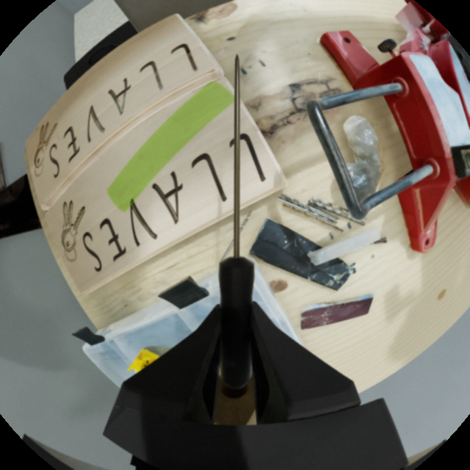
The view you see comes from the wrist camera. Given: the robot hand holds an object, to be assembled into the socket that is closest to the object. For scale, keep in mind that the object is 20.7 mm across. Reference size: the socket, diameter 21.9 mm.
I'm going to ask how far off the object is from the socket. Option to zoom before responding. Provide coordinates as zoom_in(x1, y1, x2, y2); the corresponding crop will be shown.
zoom_in(140, 270, 310, 440)
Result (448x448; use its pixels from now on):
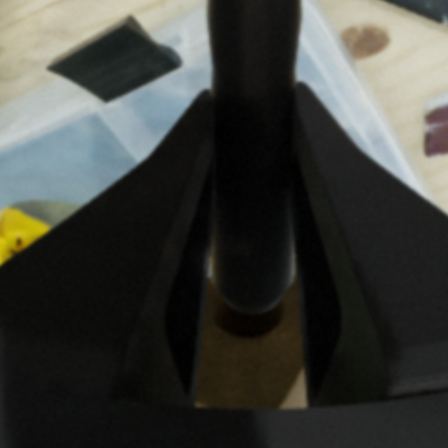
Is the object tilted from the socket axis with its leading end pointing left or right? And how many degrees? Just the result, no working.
1° left
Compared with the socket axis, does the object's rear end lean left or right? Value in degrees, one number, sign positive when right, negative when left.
1
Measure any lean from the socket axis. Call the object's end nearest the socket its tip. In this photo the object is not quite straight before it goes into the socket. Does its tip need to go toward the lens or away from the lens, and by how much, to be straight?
Away from the lens, 5°
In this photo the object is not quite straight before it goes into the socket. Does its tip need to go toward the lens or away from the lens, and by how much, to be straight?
Away from the lens, 5°
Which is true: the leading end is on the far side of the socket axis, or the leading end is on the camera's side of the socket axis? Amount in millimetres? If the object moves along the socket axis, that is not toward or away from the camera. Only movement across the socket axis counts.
11.1 mm to the camera's side
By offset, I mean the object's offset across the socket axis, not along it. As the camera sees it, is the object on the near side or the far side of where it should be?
the near side
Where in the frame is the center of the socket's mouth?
(247, 309)
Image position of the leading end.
(252, 295)
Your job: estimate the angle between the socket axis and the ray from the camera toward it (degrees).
35
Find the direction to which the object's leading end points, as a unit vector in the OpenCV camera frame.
[0.00, 0.99, 0.13]
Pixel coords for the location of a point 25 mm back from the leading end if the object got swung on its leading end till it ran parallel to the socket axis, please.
(250, 235)
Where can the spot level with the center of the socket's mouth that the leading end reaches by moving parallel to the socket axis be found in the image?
(253, 337)
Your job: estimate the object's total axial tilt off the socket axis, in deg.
5
